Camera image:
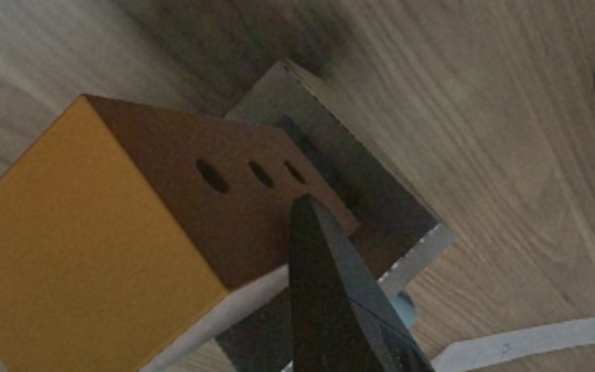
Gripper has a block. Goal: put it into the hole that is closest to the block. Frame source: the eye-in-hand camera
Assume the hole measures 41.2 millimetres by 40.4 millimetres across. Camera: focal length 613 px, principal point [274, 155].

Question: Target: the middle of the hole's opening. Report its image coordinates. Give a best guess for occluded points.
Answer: [279, 197]
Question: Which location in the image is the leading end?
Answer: [274, 215]
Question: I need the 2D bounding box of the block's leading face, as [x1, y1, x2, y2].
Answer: [194, 127, 361, 303]
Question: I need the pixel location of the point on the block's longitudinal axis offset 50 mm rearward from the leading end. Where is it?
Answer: [208, 232]
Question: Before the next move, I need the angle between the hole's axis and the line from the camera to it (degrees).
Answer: 24 degrees
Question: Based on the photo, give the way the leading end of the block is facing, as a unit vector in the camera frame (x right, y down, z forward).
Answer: [0.32, 0.01, 0.95]
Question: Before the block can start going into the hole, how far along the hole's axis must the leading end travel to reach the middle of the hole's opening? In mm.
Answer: 7 mm
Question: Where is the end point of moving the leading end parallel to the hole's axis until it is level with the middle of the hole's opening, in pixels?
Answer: [282, 218]
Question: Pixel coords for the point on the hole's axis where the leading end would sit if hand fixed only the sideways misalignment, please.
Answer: [271, 193]
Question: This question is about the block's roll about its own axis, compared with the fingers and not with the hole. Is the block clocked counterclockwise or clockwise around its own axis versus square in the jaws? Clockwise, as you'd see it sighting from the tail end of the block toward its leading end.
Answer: counterclockwise
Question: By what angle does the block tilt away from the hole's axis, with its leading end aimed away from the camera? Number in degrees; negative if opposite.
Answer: 8
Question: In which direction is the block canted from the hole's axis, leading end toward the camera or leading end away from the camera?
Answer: away
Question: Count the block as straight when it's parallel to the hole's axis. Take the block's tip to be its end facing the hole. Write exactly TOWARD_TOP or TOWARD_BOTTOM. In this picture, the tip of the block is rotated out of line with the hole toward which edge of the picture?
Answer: TOWARD_TOP
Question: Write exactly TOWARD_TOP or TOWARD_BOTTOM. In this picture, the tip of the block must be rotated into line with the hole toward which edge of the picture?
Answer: TOWARD_BOTTOM
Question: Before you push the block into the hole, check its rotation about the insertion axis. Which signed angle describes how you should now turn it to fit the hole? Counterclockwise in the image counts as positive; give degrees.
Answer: +5°
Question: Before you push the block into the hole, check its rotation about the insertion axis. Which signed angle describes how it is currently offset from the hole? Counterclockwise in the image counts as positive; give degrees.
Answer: -5°
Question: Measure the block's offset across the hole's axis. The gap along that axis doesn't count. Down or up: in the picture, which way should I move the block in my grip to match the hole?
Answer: up
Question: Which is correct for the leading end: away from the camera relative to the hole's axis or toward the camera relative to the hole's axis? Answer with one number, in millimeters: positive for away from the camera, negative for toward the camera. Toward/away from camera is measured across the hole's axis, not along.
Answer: -4
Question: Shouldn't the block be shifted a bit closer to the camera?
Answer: No
